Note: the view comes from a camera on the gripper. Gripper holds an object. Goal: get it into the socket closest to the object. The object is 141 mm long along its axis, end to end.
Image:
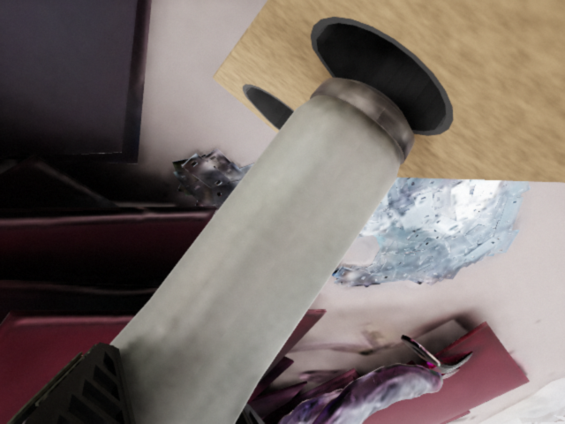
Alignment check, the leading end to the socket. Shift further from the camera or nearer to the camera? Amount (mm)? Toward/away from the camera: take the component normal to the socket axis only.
9 mm nearer

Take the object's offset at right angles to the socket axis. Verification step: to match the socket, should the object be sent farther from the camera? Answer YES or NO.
NO

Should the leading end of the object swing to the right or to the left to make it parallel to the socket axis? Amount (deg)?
1 degree right

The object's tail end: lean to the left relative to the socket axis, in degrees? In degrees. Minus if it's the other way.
-1
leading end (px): [373, 106]
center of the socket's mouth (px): [378, 81]
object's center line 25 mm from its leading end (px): [303, 202]
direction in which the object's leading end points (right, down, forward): [0.59, -0.80, 0.10]
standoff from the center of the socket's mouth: 1 mm
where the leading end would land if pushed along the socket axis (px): [376, 102]
